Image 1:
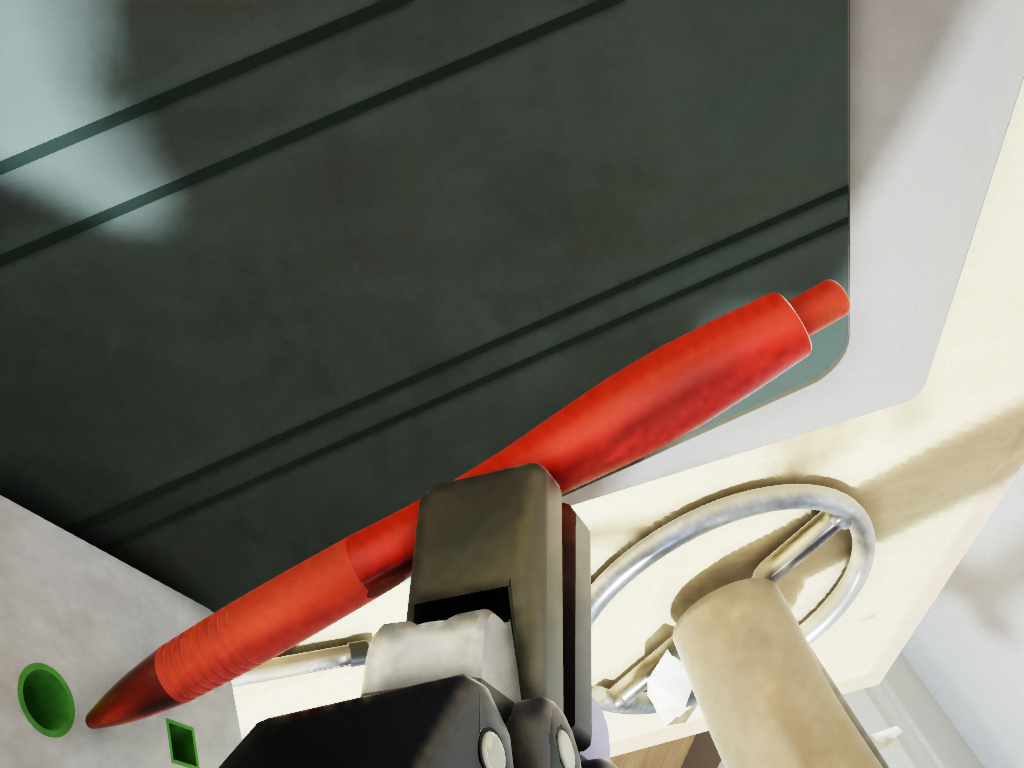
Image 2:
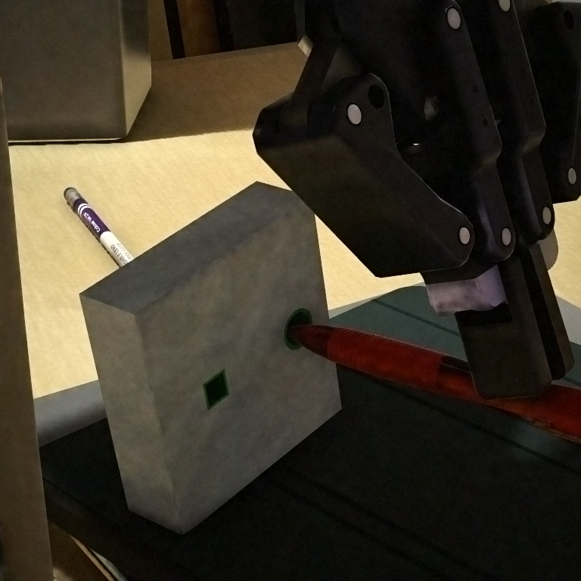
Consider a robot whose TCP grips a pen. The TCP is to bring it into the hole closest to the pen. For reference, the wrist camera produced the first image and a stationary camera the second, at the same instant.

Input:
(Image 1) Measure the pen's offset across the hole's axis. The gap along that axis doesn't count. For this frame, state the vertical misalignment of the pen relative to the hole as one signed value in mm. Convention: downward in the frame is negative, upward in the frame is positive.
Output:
-6.8 mm

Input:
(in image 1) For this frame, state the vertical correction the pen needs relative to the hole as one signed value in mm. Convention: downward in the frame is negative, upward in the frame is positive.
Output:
+6.8 mm

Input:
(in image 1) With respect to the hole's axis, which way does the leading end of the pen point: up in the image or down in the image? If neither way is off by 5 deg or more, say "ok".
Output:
ok

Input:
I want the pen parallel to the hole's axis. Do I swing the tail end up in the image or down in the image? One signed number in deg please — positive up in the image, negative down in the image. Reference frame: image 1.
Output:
-1

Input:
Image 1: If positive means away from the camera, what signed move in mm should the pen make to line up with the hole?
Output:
-3.5 mm

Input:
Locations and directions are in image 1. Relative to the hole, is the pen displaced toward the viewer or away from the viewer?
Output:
Away from the viewer

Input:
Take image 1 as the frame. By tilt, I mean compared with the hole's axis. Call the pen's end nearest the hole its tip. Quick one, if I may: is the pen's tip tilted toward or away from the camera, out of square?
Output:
Away

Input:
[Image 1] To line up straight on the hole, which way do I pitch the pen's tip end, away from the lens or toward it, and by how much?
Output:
Toward the lens, 3°
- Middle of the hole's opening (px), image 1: (47, 699)
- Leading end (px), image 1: (90, 721)
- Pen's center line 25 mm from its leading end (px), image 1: (210, 653)
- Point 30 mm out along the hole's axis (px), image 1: (200, 616)
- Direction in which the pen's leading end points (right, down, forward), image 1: [-0.86, 0.50, 0.10]
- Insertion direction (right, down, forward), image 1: [-0.88, 0.48, 0.04]
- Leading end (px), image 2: (289, 331)
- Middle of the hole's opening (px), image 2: (298, 328)
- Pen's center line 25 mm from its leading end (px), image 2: (357, 349)
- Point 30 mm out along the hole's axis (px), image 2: (375, 355)
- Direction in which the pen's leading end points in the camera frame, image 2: [-0.79, -0.21, 0.58]
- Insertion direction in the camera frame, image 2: [-0.75, -0.25, 0.61]
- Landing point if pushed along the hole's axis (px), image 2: (282, 328)
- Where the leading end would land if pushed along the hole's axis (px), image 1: (76, 729)
